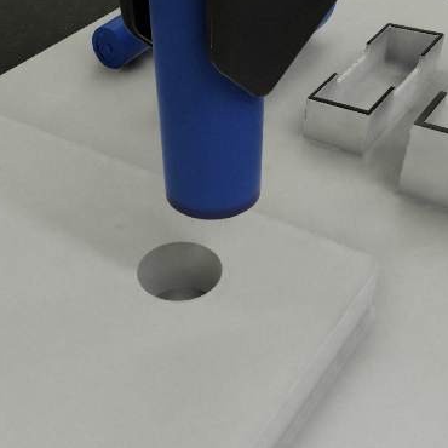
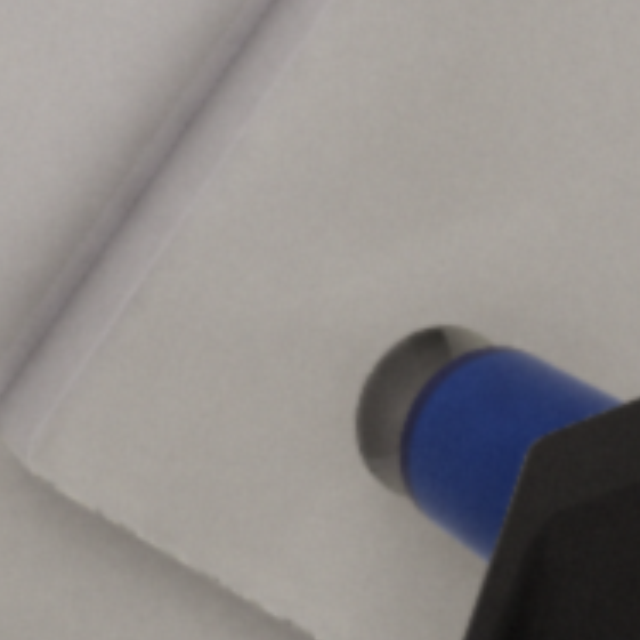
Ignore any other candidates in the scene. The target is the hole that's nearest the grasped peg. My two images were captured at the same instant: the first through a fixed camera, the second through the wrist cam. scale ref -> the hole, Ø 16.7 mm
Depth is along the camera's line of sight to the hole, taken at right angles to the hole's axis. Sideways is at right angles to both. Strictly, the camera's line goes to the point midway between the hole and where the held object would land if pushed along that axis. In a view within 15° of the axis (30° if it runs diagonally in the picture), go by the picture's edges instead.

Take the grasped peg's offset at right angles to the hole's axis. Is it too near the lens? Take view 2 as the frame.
Yes
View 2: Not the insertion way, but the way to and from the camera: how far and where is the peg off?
8.2 mm too close to the camera
